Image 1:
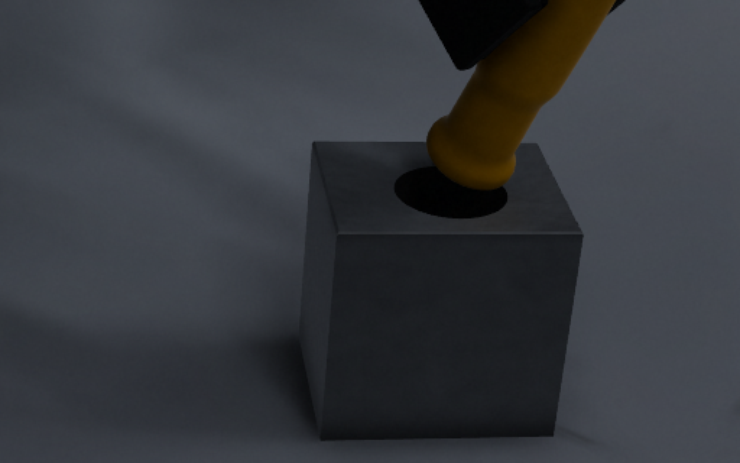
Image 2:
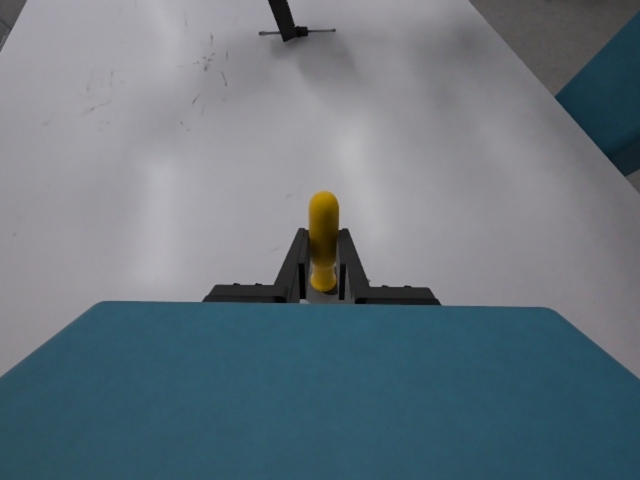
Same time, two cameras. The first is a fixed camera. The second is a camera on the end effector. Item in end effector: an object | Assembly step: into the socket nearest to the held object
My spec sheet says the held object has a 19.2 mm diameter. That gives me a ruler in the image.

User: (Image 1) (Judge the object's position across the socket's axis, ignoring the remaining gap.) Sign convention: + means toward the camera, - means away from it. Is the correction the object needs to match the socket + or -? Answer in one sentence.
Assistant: The correction is +.
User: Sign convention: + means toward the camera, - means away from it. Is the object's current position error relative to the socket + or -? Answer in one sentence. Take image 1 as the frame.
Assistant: The error is -.
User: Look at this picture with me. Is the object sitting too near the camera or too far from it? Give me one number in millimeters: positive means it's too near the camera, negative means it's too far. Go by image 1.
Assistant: -6.2 mm
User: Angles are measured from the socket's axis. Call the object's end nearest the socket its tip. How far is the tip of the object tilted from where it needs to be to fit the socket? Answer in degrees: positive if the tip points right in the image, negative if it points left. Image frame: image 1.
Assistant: -18.7°
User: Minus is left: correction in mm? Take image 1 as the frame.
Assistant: -2.5 mm
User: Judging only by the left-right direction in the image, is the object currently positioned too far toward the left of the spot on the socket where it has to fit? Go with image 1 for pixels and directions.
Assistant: No
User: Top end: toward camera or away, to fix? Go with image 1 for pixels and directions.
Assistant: away
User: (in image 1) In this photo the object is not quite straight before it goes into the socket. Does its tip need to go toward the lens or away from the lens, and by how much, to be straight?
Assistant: Toward the lens, 14.5°
